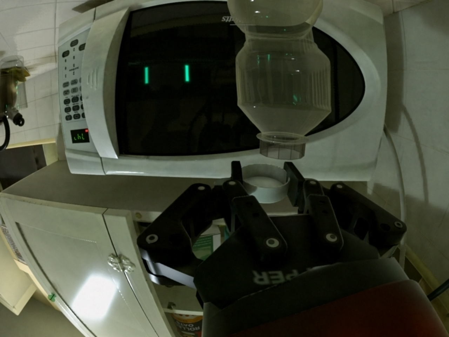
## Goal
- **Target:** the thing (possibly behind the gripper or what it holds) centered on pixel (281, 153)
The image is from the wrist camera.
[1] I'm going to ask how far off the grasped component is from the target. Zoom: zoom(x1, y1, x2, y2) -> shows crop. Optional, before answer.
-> zoom(200, 120, 320, 240)
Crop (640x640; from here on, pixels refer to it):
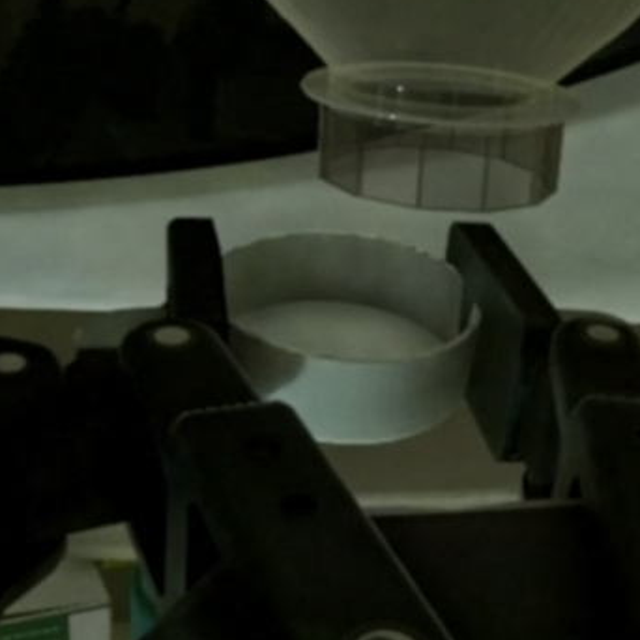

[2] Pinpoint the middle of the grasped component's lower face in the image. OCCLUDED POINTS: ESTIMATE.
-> (345, 288)

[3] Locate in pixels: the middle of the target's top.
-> (436, 175)

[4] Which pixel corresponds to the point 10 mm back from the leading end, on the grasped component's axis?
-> (338, 347)

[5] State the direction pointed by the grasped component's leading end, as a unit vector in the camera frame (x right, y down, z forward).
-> [0.01, -0.89, -0.45]

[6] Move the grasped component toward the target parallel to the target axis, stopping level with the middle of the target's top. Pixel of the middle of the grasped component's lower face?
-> (352, 174)

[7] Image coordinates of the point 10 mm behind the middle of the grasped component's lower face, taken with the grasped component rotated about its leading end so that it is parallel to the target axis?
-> (340, 351)

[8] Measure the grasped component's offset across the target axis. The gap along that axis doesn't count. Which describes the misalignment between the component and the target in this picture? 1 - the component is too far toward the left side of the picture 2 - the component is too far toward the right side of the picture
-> 1

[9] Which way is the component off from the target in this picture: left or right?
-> left

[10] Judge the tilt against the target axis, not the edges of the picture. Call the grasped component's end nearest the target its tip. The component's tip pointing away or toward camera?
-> toward

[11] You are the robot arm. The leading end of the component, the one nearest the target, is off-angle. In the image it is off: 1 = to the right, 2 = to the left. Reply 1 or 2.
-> 1

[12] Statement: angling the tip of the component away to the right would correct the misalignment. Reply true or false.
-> false

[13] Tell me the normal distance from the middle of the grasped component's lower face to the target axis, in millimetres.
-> 12.2 mm
